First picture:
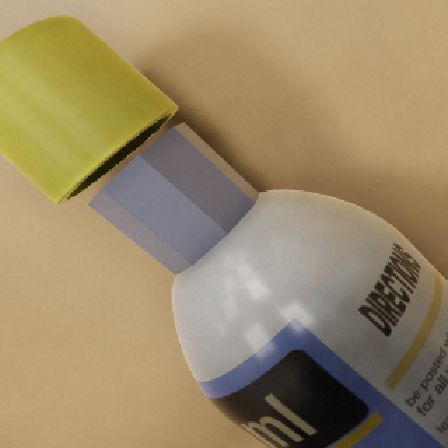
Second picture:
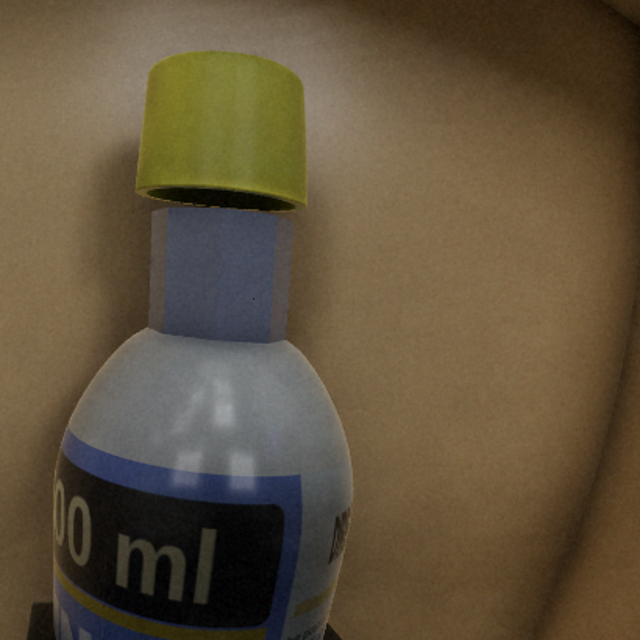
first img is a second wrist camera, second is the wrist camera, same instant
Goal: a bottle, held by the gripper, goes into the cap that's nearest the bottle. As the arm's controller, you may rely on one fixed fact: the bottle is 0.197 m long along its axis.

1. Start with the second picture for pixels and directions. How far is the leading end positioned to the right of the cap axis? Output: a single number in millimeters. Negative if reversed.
0.5
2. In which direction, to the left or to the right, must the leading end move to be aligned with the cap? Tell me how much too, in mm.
0.5 mm left
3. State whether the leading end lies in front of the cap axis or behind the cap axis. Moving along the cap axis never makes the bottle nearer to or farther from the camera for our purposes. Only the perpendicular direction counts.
Behind
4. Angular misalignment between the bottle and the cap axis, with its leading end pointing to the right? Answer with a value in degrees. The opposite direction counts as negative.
-1
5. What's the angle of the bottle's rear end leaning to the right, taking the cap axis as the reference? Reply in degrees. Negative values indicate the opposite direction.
1
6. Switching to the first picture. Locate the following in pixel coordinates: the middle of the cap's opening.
[121, 155]
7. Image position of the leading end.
[137, 161]
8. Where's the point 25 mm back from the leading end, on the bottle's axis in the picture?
[220, 234]
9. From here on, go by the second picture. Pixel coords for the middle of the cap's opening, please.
[221, 199]
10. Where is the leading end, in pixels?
[222, 215]
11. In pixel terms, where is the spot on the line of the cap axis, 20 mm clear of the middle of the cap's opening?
[214, 296]
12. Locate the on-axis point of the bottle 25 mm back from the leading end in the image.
[216, 335]
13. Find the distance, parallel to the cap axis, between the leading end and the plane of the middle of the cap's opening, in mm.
3.1 mm
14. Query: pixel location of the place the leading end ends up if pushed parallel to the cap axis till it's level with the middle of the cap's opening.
[223, 200]
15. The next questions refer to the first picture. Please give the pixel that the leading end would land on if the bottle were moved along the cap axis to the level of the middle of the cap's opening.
[126, 151]
